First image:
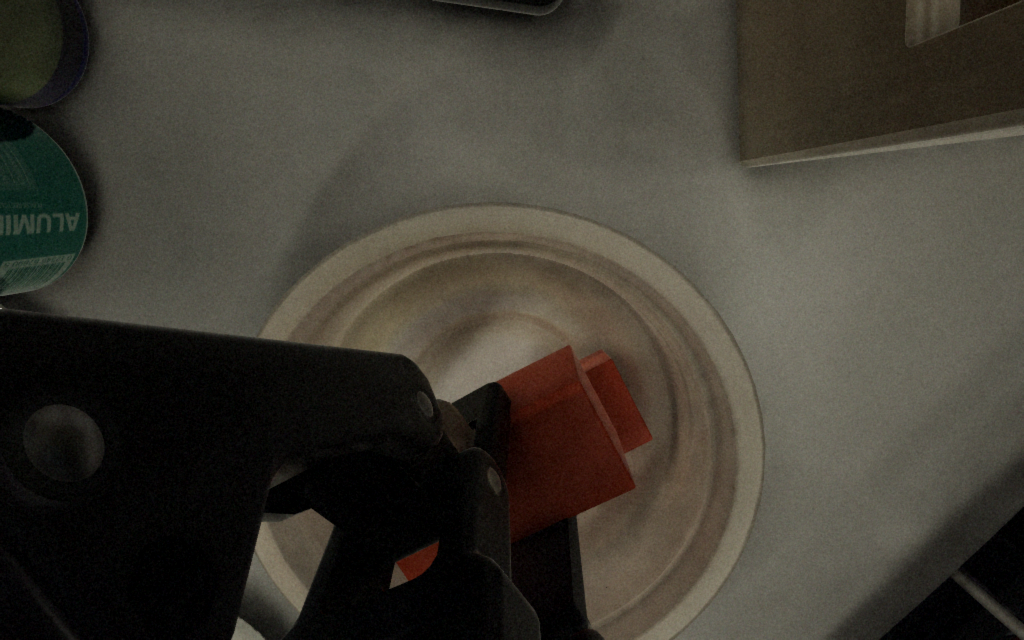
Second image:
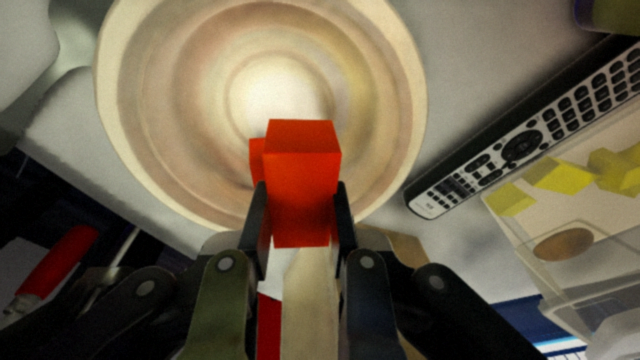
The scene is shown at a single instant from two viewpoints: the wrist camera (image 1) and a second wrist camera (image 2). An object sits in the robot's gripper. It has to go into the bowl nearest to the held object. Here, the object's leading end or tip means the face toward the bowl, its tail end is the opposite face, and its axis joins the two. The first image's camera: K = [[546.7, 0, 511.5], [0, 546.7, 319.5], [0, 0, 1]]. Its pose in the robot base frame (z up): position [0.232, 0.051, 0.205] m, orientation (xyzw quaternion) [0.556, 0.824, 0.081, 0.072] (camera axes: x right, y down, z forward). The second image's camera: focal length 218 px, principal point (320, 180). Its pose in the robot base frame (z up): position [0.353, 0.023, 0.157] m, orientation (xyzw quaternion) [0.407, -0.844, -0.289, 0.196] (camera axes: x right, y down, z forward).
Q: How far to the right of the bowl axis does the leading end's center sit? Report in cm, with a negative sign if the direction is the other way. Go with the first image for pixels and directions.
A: 0.04
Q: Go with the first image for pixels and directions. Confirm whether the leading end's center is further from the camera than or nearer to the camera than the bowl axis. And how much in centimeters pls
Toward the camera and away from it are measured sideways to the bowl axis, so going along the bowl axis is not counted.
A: 1.36 cm nearer
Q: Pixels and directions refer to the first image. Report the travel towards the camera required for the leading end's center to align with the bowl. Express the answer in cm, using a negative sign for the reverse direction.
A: -1.36
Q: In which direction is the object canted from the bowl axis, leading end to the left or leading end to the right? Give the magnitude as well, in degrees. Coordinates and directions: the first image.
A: 0.3° right
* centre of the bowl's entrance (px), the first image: (492, 475)
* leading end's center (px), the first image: (498, 435)
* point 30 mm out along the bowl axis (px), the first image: (484, 538)
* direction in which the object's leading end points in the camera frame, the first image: [0.03, -0.23, 0.97]
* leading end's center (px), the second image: (301, 170)
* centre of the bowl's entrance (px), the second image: (280, 155)
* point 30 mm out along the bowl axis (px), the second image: (277, 196)
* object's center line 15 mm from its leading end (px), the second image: (301, 188)
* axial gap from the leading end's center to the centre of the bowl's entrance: 0.20 cm
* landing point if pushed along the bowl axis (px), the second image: (300, 168)
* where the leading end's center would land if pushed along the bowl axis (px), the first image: (499, 432)
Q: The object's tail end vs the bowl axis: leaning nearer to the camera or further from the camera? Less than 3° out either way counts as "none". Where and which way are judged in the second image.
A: none
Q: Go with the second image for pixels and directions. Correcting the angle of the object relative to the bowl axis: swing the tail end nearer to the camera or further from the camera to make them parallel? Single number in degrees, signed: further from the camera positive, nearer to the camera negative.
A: 0.8
